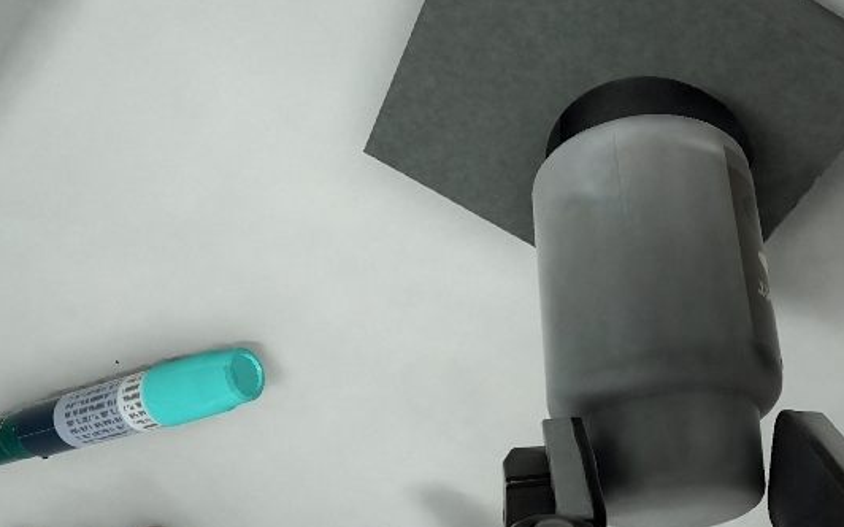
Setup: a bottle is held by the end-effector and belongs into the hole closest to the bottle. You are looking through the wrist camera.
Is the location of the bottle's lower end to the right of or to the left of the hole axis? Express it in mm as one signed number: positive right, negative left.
-1.2
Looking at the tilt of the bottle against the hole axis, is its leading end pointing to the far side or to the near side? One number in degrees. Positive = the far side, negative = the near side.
-20
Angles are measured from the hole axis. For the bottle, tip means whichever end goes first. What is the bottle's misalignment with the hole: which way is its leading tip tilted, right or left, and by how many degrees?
Left, 19 degrees
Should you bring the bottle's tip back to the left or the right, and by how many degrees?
The right, 19°
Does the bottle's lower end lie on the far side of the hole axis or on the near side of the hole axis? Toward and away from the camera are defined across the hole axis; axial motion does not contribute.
Near side
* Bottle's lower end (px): (638, 179)
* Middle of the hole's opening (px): (646, 169)
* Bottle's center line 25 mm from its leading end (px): (650, 281)
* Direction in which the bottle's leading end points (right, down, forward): [-0.03, -0.89, 0.46]
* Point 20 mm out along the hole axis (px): (632, 217)
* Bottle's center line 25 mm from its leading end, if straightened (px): (618, 244)
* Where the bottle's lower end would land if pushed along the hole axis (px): (645, 155)
